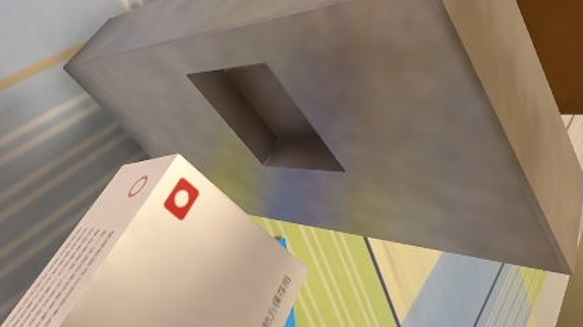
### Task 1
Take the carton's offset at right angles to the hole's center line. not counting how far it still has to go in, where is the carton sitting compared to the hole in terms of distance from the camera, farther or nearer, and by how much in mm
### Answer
nearer, 5 mm
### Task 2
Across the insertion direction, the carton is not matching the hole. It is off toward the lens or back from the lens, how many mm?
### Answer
Toward the lens, 5 mm.
